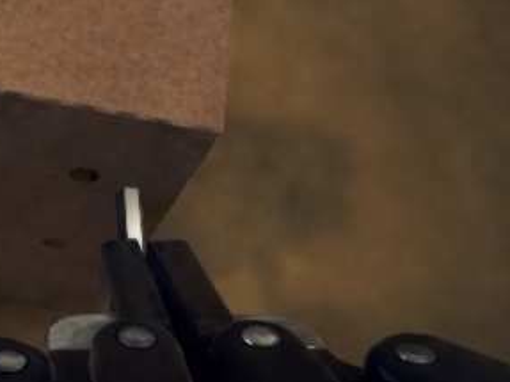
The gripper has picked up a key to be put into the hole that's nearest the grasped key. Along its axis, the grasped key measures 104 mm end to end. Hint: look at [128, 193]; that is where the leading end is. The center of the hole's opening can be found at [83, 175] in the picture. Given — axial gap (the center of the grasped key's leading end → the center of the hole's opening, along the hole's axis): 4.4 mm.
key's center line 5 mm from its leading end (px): [129, 213]
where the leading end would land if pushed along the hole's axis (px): [130, 174]
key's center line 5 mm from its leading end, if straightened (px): [126, 216]

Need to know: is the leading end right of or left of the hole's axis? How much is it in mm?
right, 9.5 mm

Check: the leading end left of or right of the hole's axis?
right

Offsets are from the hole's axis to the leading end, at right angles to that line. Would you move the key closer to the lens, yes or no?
No

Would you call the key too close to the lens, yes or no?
Yes

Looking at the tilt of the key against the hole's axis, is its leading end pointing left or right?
left

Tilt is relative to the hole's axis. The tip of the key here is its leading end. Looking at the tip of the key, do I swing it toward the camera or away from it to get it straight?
Toward

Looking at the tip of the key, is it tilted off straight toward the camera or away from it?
Away
